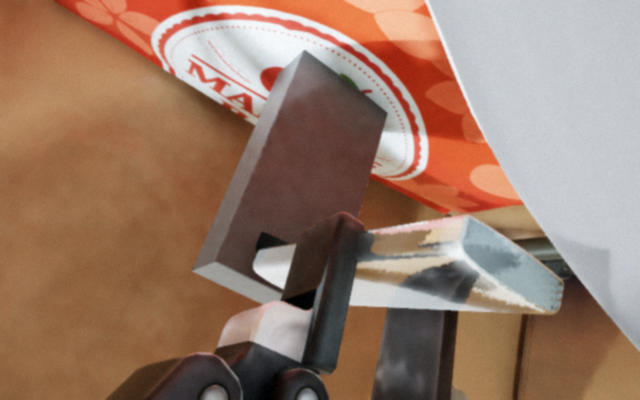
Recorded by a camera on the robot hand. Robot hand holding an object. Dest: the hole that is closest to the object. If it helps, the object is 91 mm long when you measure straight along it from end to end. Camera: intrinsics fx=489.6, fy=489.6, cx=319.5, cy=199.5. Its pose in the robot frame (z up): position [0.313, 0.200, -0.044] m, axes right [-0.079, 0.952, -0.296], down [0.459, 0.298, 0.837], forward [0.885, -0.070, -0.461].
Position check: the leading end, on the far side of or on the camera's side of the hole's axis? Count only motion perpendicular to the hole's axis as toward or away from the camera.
Camera's side
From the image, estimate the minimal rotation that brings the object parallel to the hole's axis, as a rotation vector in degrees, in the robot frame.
[-3, -5, 0]
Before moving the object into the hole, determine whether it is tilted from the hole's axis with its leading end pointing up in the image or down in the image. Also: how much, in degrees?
Up, 5 degrees
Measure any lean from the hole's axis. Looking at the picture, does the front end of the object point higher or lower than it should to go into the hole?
higher
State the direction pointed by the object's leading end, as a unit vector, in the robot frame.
[0.86, -0.51, -0.10]
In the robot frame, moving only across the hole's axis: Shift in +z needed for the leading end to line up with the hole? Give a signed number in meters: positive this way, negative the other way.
-0.0118
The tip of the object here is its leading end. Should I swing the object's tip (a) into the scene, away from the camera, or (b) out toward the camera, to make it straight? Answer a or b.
b
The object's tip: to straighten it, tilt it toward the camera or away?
Toward, by 3°.
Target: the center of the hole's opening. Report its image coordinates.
[291, 259]
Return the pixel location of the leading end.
[291, 277]
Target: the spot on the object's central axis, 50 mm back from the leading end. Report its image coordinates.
[380, 274]
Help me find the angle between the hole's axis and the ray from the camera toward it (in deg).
31 degrees
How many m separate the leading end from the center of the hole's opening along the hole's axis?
0.0145 m
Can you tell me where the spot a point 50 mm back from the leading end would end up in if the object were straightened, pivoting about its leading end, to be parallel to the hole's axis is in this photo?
[385, 255]
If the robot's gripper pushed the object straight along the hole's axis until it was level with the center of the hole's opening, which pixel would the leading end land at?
[271, 282]
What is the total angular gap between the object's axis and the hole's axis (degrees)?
6 degrees
